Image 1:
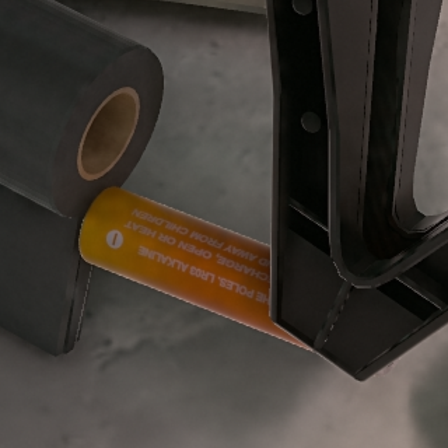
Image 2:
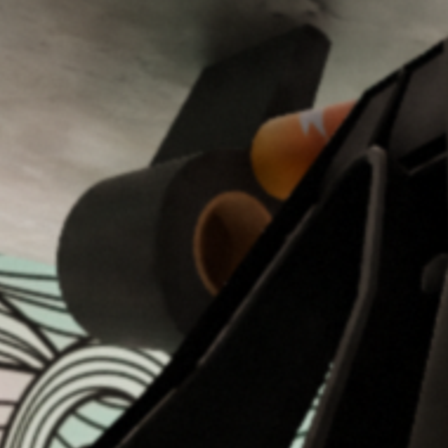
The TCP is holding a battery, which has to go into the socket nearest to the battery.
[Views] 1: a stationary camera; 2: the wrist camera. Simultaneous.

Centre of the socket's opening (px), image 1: (108, 133)
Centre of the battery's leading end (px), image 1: (97, 222)
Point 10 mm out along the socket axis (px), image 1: (173, 167)
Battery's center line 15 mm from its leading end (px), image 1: (198, 261)
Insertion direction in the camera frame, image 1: [-0.85, -0.42, 0.32]
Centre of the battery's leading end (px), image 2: (281, 158)
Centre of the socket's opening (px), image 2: (238, 247)
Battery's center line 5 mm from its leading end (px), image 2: (301, 155)
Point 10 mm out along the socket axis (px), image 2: (284, 243)
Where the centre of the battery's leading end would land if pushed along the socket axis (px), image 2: (277, 159)
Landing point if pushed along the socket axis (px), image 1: (90, 219)
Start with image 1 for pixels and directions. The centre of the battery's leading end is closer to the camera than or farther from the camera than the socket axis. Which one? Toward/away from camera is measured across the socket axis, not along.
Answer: Farther
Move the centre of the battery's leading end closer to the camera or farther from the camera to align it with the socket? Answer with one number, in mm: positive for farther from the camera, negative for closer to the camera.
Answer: -7
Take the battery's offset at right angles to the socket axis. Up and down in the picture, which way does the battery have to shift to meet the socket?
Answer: Up
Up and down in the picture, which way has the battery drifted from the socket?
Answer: Down
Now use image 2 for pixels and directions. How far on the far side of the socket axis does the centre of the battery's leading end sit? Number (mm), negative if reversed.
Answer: 8
